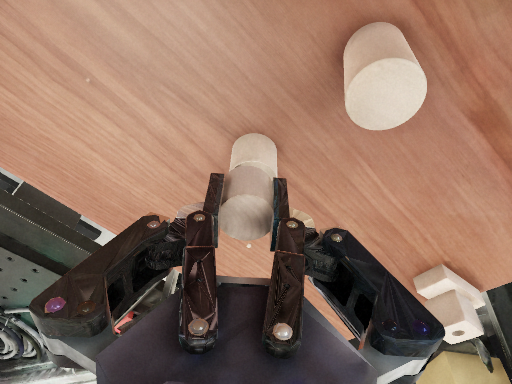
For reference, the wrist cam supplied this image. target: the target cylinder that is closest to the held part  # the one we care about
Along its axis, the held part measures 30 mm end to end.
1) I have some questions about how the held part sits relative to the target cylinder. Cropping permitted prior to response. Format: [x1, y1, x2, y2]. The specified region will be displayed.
[170, 140, 300, 270]
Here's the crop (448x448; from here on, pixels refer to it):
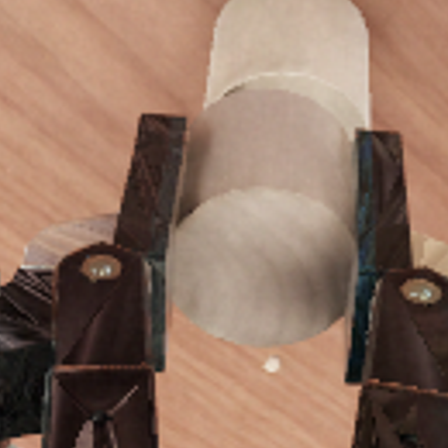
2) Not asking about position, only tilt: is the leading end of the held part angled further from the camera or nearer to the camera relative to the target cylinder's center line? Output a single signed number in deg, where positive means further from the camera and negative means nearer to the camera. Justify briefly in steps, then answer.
If it were straight, the held part would be seen about 41° from end-on
It's seen about 32° from end-on
Its tail end leans 41 - 32 = 9° nearer to the camera, so its leading end points further from the camera
Final answer: 9
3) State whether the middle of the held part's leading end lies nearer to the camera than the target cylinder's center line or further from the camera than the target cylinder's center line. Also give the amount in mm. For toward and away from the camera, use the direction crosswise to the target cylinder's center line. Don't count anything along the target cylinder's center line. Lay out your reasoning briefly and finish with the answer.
Leading end at (266, 164), target cylinder at (285, 141)
Gap along the axis ≈ 9.0 mm
Pushed straight on, it lands at (269, 129)
Its miss has a component of 11.8 px nearer to the camera
Scale that way ≈ 4.53 px/mm
Offset = 11.8 / 4.53 = 2.6 mm
Final answer: 2.6 mm nearer
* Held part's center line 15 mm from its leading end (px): (263, 215)
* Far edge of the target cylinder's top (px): (280, 204)
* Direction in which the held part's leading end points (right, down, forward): [0.01, -0.53, 0.85]
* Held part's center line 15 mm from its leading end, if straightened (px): (262, 227)
